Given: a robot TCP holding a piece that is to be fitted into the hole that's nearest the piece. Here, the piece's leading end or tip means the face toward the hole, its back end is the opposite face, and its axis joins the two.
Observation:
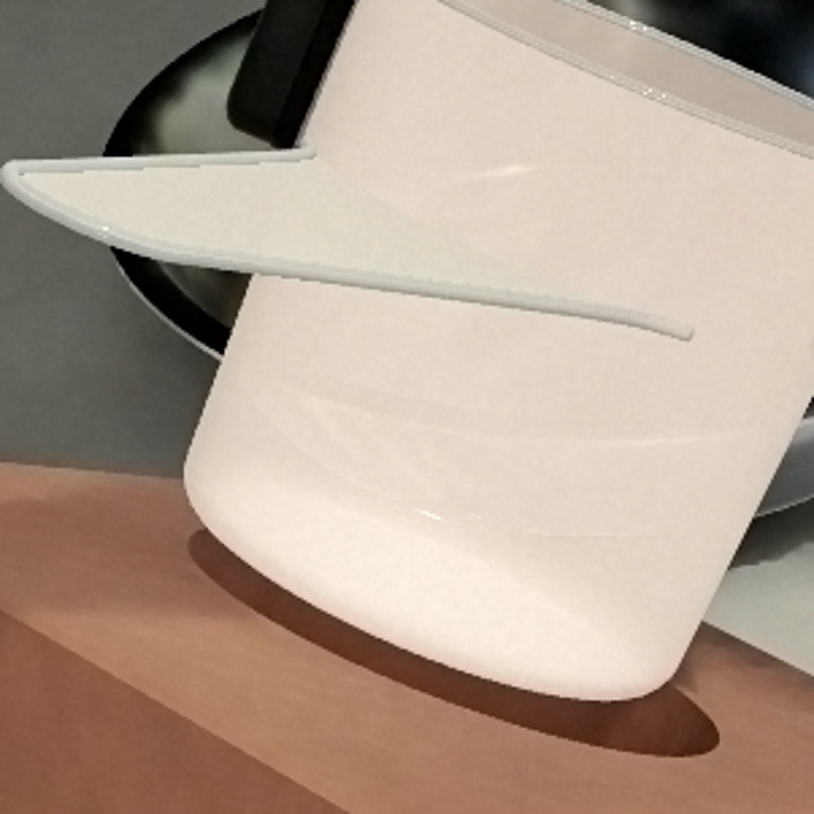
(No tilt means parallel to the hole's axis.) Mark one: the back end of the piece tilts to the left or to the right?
right

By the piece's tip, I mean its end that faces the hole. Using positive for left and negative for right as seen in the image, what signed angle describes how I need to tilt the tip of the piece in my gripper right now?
-2.3°

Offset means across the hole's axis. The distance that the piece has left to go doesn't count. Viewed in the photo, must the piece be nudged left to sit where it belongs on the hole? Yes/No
No

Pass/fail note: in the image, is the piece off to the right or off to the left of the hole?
Off to the left

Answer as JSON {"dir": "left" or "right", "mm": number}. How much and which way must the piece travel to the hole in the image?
{"dir": "right", "mm": 4}

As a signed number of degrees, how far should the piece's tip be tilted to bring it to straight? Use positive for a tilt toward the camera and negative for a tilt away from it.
+2.4°
